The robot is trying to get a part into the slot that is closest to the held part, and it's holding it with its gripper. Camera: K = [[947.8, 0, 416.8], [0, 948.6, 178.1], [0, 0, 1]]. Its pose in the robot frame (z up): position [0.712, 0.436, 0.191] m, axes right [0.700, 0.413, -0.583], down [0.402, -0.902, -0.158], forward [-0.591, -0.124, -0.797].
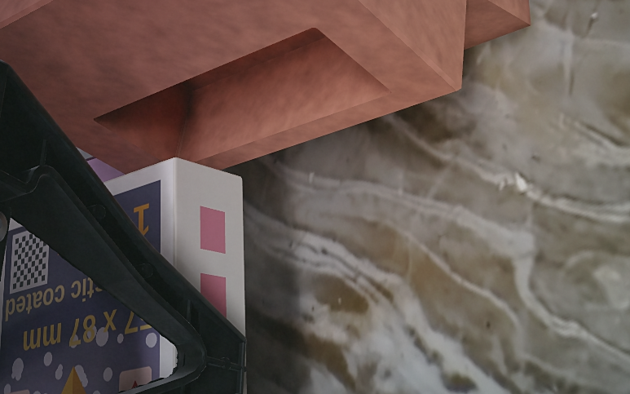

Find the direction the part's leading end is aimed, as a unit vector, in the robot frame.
[-0.61, 0.79, -0.05]
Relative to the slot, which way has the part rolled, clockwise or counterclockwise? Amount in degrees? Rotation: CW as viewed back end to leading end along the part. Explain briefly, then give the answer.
Across its leading end, its midline runs from (79, 189) to (149, 206)
Matched to the slot, that would run from (79, 189) to (150, 205)
So it's rolled about 1° clockwise
So: 1° clockwise
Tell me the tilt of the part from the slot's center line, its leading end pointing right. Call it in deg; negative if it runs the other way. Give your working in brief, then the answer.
Leading end at (116, 198)
30 mm back along its center line: (113, 330)
If it were straight, that would be at (83, 323)
The difference has a component of 29.5 px right
At about 4.88 px/mm, that's 29.5 / 4.88 = 6.0 mm
Its back end leans asin(6.0 / 30) = 12° that way, so its leading end points left
So: -12
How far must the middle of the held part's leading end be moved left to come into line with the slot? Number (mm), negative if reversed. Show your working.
Leading end at (116, 198), slot at (235, 106)
Gap along the axis ≈ 13.5 mm
Pushed straight in, it lands at (129, 147)
Its miss has a component of 94.9 px left
Scale that way ≈ 4.62 px/mm
Offset = 94.9 / 4.62 = 20.5 mm
So: -20.5
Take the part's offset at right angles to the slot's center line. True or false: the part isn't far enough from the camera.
False
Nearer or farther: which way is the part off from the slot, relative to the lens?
Farther
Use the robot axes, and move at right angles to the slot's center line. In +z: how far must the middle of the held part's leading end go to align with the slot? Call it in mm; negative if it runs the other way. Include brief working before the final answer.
Move right ≈ 20.6 mm, along [0.60, 0.16, -0.78]
Move away from the camera ≈ -28.0 mm, along [-0.54, -0.64, -0.55]
z: 20.6 × -0.78 + -28.0 × -0.55 = -0.7 mm
So: -0.7
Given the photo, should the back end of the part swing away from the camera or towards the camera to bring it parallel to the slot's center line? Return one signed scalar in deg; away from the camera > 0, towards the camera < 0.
-8
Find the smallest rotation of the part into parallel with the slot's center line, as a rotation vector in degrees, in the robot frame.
[-11, -9, 0]
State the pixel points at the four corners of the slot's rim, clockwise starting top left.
(91, 119), (314, 26), (393, 92), (174, 168)
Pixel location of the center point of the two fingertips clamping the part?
(124, 392)
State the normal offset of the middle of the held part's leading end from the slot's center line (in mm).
34.8
